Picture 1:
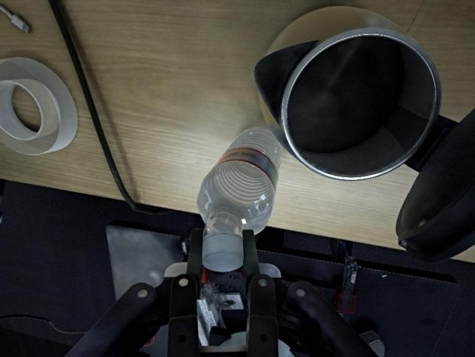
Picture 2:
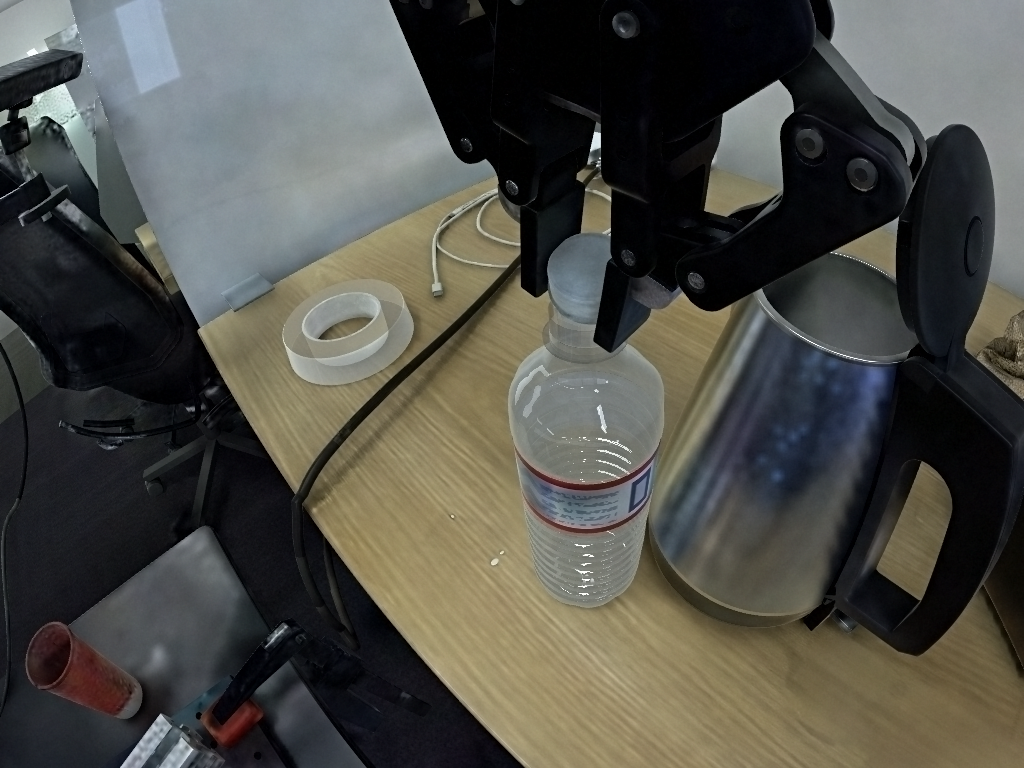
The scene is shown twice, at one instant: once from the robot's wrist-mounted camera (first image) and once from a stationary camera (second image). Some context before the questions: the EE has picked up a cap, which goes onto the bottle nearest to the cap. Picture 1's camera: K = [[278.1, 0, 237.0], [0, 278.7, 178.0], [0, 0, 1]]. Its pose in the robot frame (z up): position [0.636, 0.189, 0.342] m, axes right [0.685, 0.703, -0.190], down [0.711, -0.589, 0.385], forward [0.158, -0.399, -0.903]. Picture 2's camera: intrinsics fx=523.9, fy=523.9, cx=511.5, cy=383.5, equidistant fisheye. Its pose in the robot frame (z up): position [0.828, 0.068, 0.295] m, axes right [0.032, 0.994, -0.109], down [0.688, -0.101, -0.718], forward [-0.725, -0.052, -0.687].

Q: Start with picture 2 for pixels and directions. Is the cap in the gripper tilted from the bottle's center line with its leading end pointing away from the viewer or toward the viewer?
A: Away

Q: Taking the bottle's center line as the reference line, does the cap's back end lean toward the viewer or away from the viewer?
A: Toward

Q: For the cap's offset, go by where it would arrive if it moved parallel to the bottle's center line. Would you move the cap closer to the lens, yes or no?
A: No

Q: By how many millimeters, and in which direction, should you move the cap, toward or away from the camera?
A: 2.4 mm away from the camera

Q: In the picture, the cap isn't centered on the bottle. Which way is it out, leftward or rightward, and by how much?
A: Rightward, 2.7 mm

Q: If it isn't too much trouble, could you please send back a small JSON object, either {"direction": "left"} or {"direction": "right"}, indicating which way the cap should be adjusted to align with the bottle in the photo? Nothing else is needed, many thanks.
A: {"direction": "left"}

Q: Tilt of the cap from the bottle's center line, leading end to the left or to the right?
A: Right

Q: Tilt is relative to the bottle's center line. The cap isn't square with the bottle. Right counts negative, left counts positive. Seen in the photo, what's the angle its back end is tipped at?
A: 3.0°
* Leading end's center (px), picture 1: (223, 244)
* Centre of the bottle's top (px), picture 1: (221, 234)
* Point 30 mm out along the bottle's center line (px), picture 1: (208, 264)
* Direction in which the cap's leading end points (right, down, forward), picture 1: [-0.03, -0.70, 0.72]
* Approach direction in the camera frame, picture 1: [0.19, -0.38, 0.90]
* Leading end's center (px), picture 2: (592, 285)
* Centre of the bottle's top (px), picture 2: (584, 307)
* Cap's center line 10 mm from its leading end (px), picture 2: (590, 268)
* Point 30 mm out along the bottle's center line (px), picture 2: (581, 228)
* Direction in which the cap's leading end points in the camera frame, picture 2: [0.19, 0.37, 0.91]
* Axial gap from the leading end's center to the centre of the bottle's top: 10.3 mm
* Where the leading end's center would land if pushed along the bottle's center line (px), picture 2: (592, 311)
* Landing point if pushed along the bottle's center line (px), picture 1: (226, 235)

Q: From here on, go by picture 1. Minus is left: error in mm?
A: 3.5 mm

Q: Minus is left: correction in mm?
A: -3.5 mm
